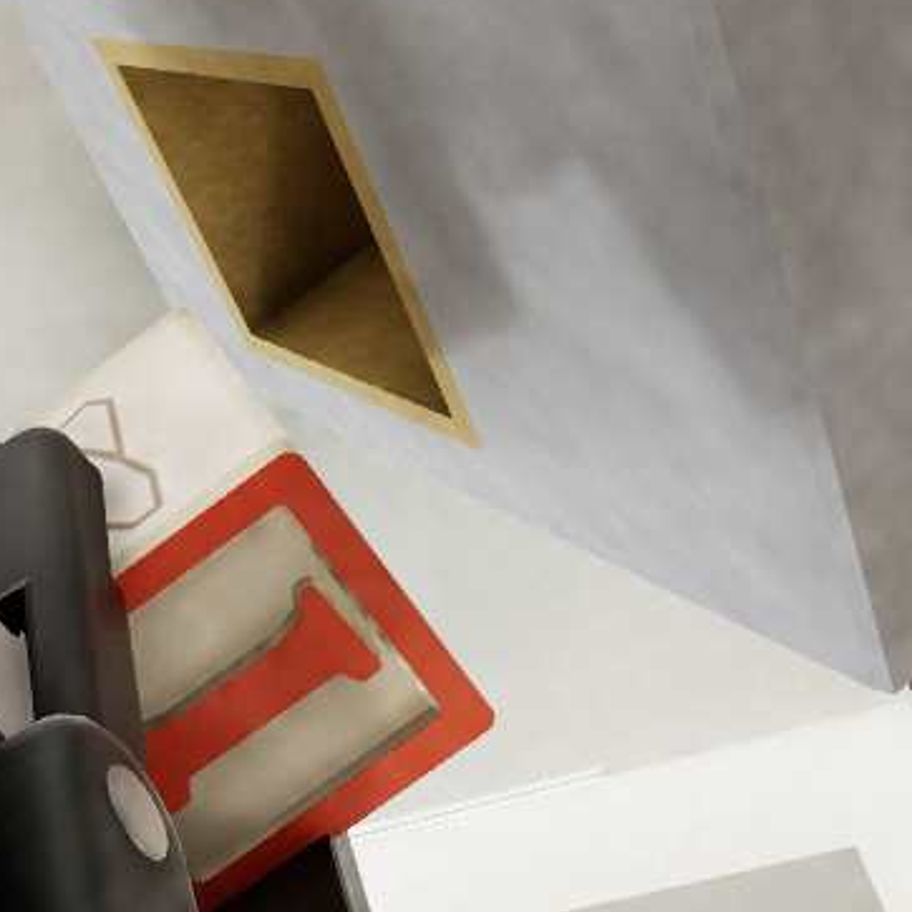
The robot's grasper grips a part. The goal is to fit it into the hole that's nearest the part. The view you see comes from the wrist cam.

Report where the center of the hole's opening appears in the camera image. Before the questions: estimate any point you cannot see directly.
(276, 233)

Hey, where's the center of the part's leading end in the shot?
(332, 498)

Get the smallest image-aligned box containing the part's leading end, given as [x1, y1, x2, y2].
[182, 301, 502, 721]

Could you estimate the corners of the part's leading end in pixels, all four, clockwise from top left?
(182, 301), (294, 443), (502, 721), (359, 536)

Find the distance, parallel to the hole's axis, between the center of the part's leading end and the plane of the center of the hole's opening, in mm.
14 mm

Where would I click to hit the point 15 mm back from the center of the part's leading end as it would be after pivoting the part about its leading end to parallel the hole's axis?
(185, 615)

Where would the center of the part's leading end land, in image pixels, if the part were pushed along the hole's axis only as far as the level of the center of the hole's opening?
(462, 395)

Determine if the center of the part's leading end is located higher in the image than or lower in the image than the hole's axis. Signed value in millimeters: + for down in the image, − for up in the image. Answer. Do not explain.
20

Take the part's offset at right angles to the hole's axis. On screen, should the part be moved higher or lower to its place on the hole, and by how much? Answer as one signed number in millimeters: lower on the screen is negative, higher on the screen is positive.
+20 mm

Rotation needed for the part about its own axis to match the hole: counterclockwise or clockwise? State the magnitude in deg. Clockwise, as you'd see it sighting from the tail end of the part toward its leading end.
clockwise, 4.0 deg

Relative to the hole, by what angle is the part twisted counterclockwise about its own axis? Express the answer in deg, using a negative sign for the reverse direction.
4.0

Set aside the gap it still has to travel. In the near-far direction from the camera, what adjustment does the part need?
Move it farther from the camera.

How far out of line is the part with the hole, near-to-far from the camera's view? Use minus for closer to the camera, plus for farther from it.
-10 mm

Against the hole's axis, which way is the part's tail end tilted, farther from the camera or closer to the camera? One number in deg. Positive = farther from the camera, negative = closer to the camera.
17.1

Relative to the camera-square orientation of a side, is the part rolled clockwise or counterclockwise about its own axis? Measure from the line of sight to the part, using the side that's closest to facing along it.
clockwise

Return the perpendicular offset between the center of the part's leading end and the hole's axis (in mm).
23 mm
